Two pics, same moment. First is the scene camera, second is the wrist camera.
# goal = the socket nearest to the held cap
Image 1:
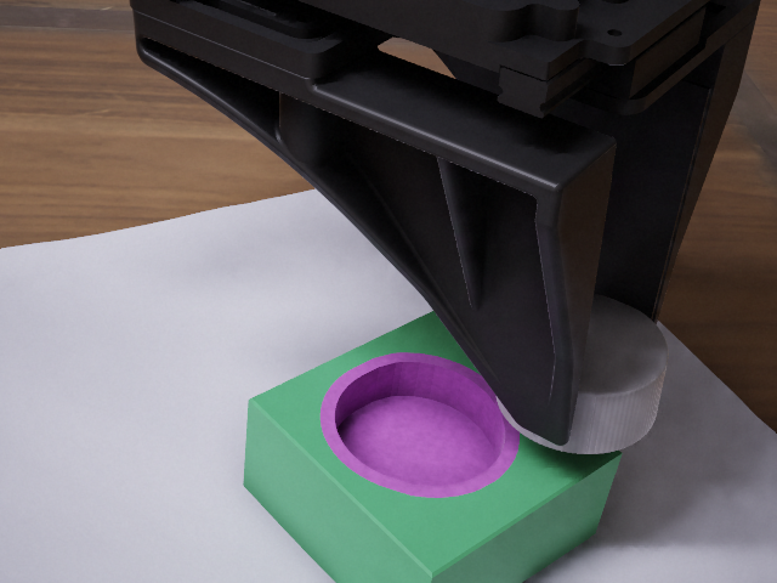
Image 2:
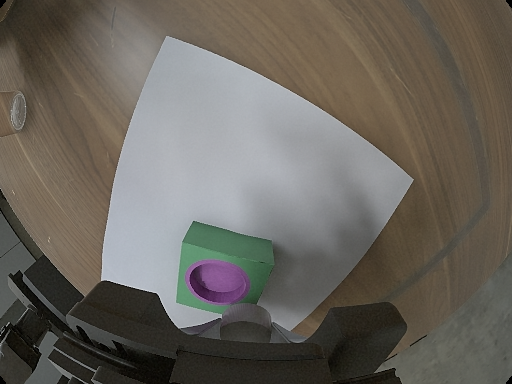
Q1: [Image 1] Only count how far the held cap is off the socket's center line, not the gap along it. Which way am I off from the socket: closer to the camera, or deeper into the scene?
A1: Deeper into the scene.

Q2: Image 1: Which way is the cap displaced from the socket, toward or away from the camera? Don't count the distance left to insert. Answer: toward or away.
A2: away

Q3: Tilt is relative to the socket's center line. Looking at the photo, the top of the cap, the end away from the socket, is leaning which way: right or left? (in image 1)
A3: left

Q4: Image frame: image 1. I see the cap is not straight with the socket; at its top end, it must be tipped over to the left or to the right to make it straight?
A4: It must be tipped to the right.

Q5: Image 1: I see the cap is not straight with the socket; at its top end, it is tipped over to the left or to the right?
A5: It is tipped to the left.

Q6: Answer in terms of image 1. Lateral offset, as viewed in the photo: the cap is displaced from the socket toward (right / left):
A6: Right

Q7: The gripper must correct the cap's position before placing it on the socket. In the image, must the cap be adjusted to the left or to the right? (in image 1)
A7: To the left

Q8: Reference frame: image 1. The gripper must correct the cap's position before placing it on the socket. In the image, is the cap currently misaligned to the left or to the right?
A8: To the right
